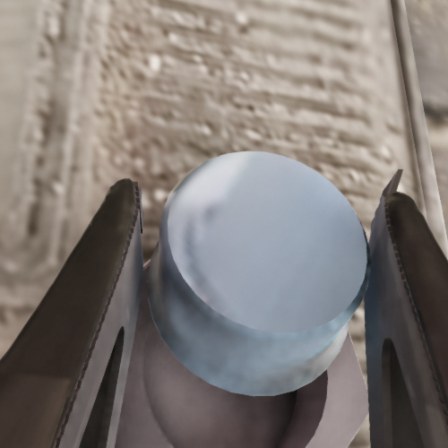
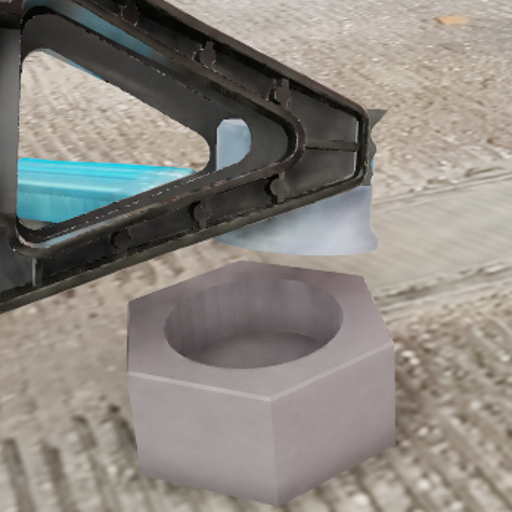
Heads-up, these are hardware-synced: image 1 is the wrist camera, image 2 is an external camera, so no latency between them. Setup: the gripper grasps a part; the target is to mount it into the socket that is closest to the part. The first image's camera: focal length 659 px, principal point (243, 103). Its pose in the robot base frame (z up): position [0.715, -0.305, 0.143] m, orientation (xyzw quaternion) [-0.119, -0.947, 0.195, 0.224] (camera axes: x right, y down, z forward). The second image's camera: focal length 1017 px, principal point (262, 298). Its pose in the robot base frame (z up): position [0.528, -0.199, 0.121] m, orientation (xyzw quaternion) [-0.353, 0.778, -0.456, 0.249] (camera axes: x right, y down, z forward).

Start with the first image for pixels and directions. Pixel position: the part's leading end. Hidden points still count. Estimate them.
(249, 291)
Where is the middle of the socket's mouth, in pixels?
(239, 366)
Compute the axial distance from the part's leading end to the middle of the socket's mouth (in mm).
14
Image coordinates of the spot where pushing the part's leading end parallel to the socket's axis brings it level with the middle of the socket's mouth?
(220, 305)
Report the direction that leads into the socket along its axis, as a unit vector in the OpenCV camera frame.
[-0.38, 0.42, 0.82]
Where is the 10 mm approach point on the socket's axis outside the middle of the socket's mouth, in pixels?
(261, 360)
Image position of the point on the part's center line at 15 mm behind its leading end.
(268, 249)
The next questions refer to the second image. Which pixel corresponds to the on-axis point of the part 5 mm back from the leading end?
(295, 212)
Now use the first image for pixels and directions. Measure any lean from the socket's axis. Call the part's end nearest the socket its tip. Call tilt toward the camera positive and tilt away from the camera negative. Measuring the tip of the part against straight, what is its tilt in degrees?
-6°
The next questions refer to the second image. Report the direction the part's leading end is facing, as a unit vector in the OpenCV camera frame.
[-0.07, 0.97, 0.23]
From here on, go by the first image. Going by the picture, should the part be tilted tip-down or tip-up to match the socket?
tip-up
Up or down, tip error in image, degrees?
Down 15°
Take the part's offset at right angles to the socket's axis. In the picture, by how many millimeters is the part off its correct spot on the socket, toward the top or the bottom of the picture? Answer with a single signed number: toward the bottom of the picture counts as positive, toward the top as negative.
-11 mm
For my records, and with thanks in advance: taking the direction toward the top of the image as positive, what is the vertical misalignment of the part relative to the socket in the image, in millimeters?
+11 mm
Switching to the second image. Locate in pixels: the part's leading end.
(293, 238)
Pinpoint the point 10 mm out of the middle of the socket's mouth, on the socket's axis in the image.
(249, 273)
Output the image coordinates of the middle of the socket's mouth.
(253, 319)
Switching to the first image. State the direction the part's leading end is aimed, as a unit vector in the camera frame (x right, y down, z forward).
[-0.19, 0.63, 0.76]
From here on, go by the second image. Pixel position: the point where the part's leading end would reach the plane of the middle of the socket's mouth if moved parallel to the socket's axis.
(296, 300)
